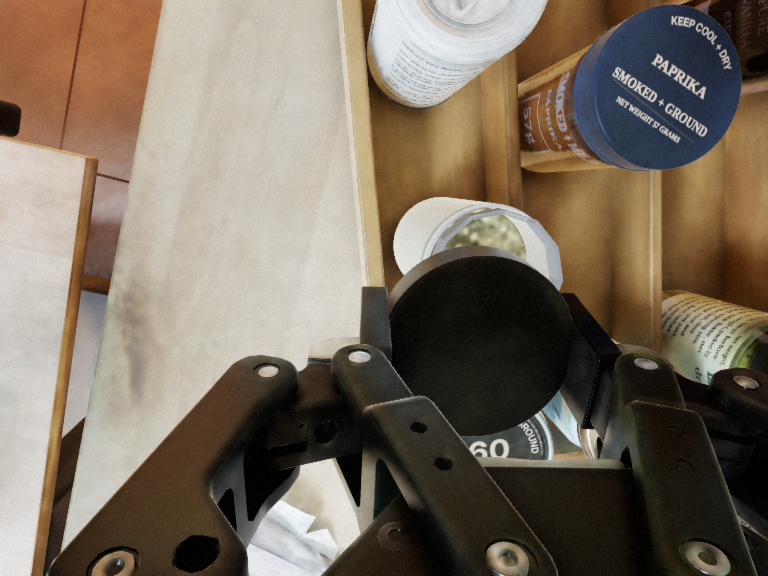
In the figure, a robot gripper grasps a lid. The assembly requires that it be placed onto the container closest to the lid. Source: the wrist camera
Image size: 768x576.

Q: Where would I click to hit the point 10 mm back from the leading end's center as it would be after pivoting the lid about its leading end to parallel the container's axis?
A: (478, 343)
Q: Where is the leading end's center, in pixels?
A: (469, 334)
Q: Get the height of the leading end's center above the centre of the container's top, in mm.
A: 31.0
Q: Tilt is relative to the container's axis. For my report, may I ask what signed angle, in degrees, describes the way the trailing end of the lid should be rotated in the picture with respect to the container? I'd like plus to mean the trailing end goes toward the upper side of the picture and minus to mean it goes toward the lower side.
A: +6°
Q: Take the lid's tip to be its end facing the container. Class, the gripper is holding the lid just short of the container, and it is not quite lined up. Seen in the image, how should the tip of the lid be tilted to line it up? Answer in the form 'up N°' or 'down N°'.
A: down 6°
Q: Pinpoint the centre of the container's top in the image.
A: (497, 277)
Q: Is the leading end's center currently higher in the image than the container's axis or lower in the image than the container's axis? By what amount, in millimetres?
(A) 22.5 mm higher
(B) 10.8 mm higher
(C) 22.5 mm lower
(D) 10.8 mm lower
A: D
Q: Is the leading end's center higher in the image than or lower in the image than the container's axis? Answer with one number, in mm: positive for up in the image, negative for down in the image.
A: -10.8
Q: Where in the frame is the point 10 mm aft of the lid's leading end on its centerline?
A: (476, 348)
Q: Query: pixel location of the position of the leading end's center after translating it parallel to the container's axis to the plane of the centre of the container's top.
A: (447, 309)
